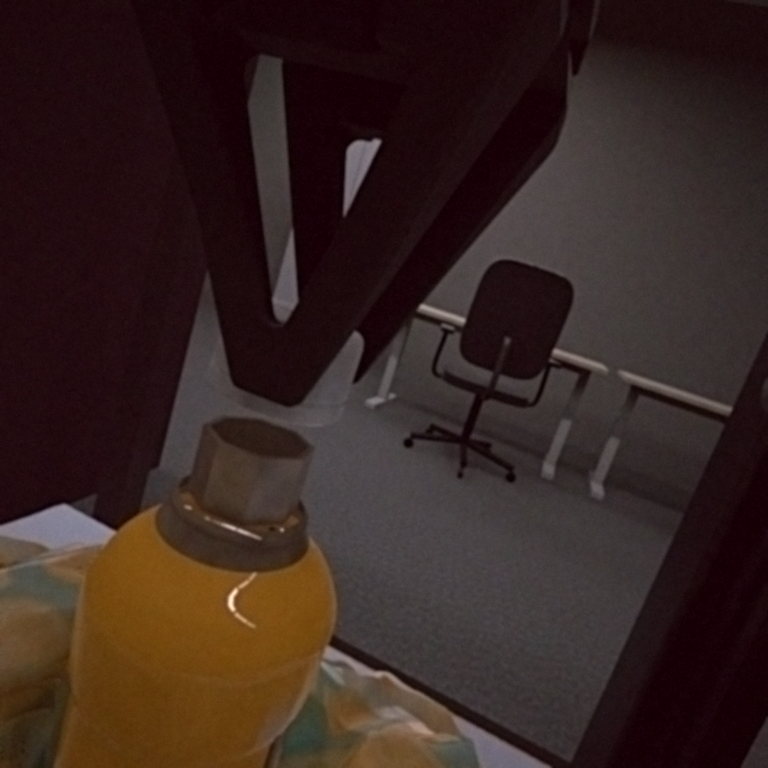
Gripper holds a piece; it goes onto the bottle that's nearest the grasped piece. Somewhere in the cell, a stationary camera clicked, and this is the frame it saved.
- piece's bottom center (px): [275, 395]
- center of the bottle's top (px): [261, 436]
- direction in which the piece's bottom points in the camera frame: [-0.35, 0.91, 0.23]
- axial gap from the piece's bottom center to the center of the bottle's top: 10.5 mm
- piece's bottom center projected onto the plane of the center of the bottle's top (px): [263, 437]
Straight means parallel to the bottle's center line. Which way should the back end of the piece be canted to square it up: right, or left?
It should be canted left.
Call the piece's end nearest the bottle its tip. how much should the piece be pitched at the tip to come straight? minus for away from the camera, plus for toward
+3°
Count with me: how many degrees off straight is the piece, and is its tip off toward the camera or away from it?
3 degrees, away from the camera.
